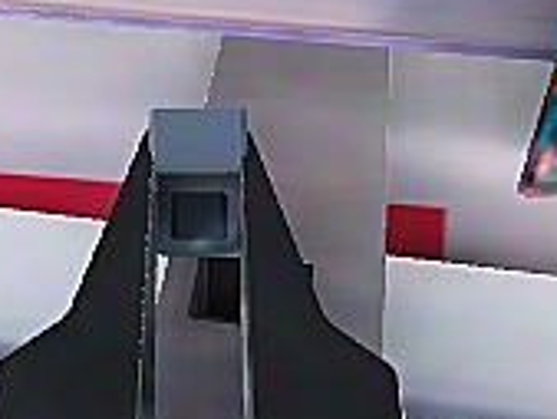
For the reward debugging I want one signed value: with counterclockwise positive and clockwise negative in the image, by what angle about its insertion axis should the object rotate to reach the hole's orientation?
-9°
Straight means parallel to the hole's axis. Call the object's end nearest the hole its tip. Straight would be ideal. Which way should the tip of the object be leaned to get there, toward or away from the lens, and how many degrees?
Toward the lens, 19°
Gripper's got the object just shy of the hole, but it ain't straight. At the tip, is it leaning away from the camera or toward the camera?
Away
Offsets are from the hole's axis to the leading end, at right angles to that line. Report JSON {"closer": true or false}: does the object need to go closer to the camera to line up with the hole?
{"closer": false}
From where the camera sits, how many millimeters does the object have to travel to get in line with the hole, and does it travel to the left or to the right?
6.3 mm, to the right
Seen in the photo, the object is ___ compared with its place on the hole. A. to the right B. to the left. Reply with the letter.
B
